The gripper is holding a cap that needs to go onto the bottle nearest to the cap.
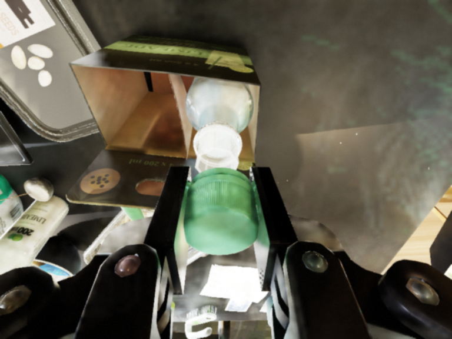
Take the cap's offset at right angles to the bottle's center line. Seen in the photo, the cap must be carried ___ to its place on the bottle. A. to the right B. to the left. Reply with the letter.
B
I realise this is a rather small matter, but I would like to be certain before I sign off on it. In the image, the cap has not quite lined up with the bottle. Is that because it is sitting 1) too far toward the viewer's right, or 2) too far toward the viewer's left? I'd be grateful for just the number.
1
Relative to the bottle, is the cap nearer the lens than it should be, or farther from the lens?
Nearer
